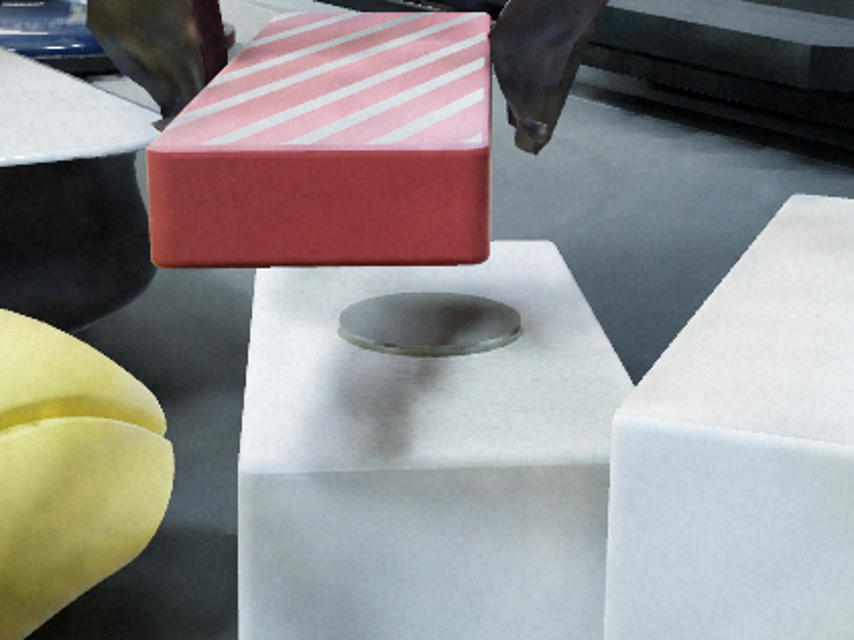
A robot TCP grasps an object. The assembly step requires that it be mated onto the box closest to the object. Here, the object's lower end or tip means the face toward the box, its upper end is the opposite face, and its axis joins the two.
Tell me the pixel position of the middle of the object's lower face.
(359, 160)

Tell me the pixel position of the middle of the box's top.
(432, 318)

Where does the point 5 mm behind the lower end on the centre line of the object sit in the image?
(358, 108)

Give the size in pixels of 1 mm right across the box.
9.9

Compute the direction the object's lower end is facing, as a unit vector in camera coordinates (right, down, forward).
[0.00, 0.98, 0.20]

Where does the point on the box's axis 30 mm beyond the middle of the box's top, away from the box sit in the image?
(436, 23)

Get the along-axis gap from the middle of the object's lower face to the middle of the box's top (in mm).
18

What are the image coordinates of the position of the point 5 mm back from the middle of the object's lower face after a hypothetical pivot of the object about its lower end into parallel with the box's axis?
(359, 108)

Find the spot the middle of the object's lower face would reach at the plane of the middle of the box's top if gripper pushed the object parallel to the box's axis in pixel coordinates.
(358, 338)

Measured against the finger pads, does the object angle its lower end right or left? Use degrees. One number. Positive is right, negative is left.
0

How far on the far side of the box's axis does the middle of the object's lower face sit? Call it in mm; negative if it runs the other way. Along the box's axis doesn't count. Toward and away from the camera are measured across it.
-7

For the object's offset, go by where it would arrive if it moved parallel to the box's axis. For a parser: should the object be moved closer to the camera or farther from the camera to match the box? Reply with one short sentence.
It should be moved farther from the camera.

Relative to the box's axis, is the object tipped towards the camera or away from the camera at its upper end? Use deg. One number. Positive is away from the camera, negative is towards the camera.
0

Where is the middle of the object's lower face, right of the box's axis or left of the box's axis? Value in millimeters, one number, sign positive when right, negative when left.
-7

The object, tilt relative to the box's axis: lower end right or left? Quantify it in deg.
2° right
